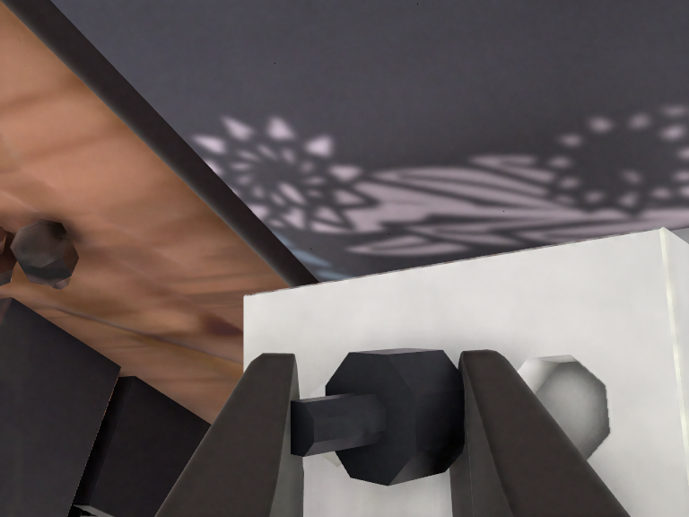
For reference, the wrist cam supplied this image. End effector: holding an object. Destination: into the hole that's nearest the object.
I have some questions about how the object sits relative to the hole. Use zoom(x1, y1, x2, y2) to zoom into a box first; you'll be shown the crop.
zoom(259, 87, 689, 517)
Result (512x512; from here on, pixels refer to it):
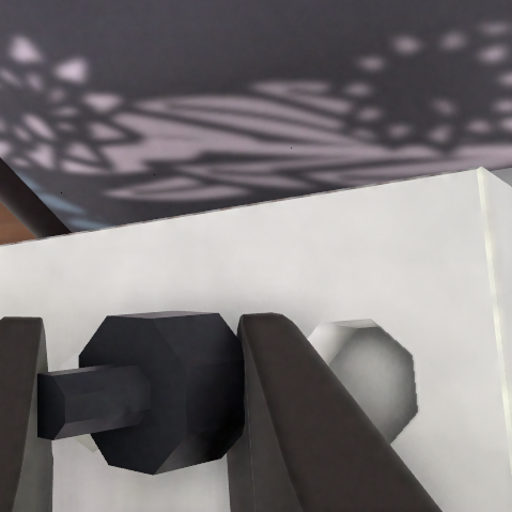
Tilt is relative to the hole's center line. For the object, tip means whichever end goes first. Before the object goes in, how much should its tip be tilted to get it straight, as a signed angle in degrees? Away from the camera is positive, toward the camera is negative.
+11.0°
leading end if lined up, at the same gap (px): (237, 384)
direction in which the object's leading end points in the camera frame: [0.73, 0.02, 0.68]
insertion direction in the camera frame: [0.59, 0.16, 0.79]
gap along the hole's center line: 20 mm
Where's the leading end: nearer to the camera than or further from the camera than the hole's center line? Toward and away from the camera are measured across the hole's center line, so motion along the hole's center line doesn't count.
further
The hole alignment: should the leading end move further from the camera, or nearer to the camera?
nearer
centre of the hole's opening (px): (350, 385)
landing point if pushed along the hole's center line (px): (324, 383)
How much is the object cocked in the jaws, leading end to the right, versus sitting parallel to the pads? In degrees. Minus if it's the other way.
46.2
